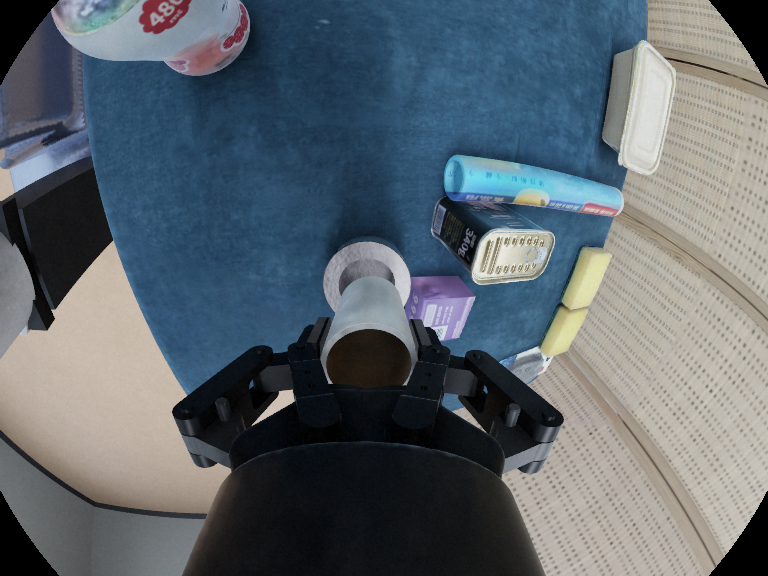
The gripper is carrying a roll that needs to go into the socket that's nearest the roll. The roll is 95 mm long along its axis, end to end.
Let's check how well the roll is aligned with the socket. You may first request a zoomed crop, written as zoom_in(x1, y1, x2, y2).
zoom_in(300, 230, 480, 410)
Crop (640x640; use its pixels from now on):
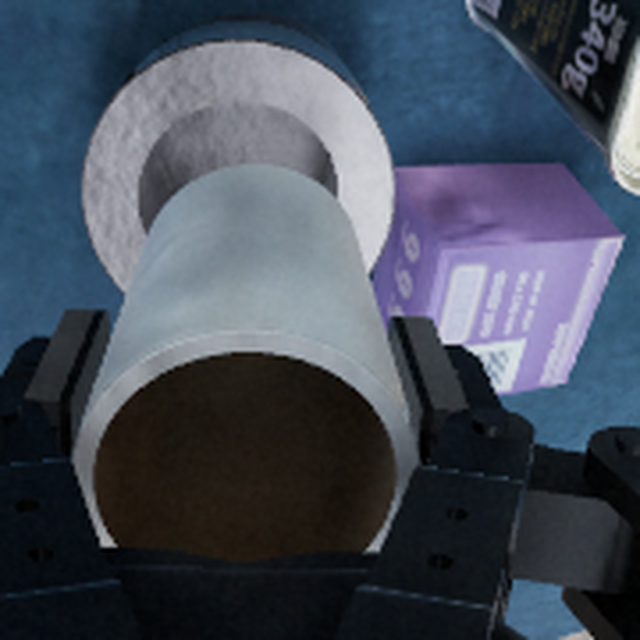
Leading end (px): x=251, y=265
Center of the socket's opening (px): x=237, y=196
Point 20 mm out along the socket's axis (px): x=235, y=219
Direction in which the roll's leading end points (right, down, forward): [-0.03, -0.26, 0.97]
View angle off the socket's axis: 15°
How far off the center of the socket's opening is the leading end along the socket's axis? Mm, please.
Unclear from this far: probably 26 to 54 mm. A closer look would settle it.
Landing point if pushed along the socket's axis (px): x=252, y=216
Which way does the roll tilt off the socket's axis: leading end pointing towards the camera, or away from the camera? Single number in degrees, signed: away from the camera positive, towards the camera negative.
1
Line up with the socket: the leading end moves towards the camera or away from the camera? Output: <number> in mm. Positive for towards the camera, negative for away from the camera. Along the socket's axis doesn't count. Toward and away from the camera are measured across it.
5
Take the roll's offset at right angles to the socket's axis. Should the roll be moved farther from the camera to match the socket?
No
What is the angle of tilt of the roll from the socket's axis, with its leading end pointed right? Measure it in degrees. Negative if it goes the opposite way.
0
